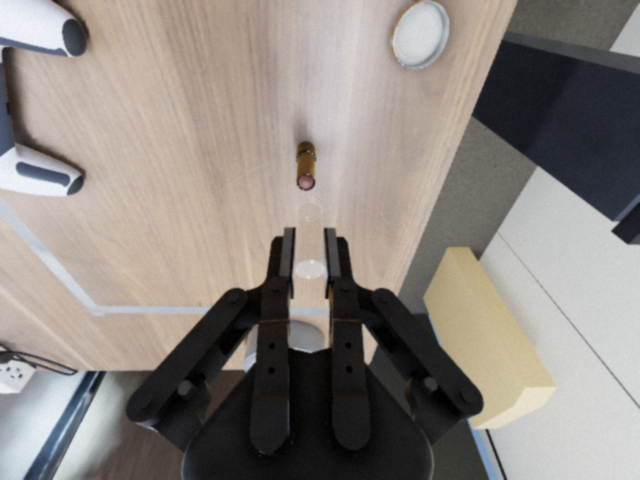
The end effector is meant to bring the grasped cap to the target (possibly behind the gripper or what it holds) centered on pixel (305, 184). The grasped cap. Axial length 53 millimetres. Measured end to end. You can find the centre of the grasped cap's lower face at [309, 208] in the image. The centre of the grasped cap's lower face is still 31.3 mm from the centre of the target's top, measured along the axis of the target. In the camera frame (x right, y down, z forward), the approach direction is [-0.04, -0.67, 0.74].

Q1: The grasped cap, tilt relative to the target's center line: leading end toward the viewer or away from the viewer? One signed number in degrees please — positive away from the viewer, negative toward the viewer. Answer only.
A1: -6

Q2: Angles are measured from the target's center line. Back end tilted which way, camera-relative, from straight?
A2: Away from the camera.

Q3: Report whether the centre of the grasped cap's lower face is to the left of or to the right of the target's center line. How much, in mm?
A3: Right, 2 mm

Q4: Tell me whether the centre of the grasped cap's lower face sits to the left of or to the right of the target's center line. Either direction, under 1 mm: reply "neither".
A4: Right
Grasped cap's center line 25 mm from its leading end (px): [309, 234]
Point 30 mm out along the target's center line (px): [305, 207]
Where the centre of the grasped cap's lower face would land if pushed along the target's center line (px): [308, 184]
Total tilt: 6 degrees
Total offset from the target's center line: 2 mm
